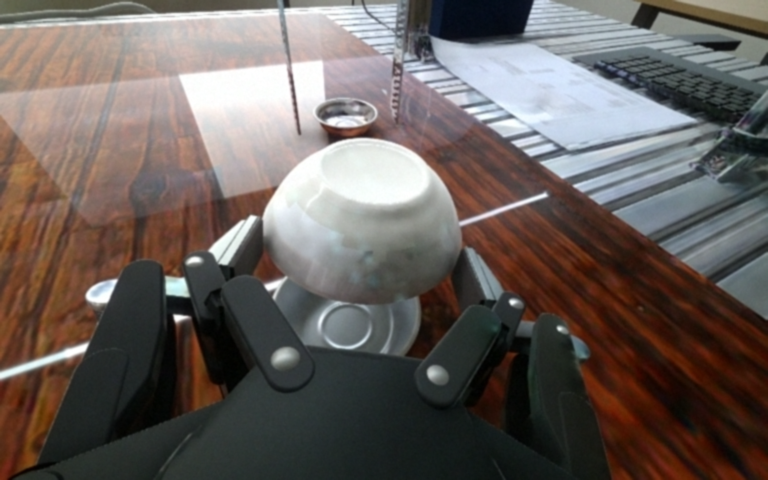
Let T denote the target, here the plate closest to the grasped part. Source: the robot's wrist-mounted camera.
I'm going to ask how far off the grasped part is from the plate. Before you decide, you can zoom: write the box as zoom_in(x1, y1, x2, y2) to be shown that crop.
zoom_in(180, 100, 550, 470)
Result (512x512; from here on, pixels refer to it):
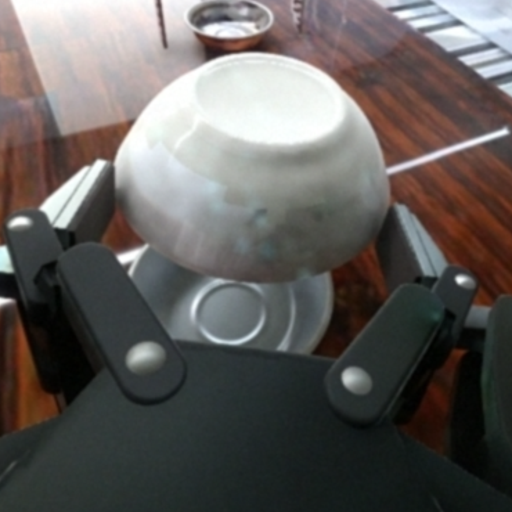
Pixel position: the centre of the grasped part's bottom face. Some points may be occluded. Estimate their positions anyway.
[257, 168]
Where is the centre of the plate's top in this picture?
[229, 283]
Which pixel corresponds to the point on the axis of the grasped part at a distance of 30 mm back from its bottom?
[268, 100]
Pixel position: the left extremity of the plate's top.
[121, 286]
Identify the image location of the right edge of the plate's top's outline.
[333, 281]
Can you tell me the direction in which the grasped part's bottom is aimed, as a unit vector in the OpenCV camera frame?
[-0.15, 0.69, 0.70]
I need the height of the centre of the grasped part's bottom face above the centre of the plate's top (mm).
28.9 mm
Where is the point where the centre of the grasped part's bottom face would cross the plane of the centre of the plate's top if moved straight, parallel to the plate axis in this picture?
[256, 219]
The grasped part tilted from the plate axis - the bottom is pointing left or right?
left
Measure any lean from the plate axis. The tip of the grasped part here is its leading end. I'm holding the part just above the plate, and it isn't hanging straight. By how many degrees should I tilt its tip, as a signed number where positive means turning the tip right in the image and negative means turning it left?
5°
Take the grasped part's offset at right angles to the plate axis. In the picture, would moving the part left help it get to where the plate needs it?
Yes
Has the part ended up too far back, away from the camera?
Yes
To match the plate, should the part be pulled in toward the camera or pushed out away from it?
Pulled in
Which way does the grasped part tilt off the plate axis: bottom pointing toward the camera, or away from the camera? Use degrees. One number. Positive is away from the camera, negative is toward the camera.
0
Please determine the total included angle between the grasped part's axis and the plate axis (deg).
5 degrees
